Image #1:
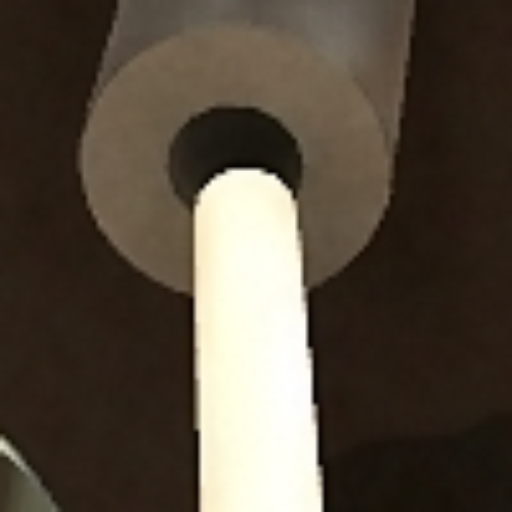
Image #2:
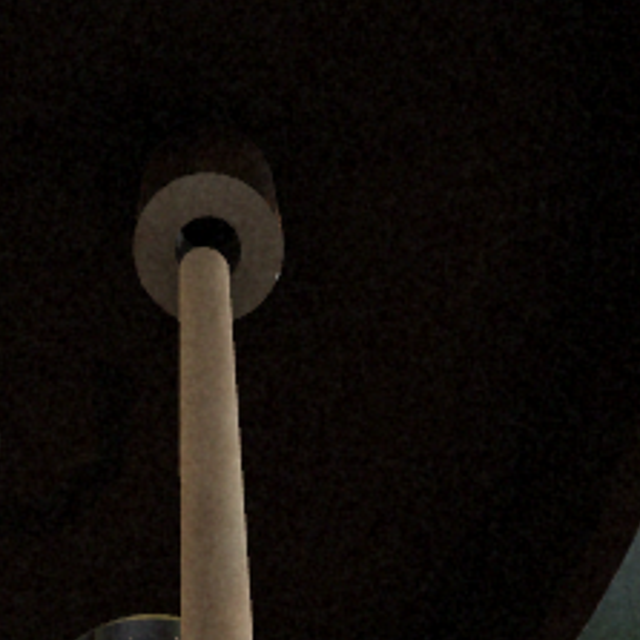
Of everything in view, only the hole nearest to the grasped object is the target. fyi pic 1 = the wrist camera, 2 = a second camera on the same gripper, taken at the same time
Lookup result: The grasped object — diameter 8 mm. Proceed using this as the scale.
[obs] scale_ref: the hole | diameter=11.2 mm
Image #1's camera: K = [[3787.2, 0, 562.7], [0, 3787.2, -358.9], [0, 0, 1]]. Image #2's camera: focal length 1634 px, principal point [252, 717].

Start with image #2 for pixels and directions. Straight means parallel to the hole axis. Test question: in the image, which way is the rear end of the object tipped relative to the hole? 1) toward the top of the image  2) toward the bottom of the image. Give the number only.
2
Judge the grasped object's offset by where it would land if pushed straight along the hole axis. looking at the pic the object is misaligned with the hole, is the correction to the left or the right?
to the right
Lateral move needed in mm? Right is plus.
0.7 mm
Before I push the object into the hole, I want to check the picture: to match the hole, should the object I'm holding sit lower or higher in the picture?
higher
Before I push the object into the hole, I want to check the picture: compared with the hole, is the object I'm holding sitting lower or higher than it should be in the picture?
lower
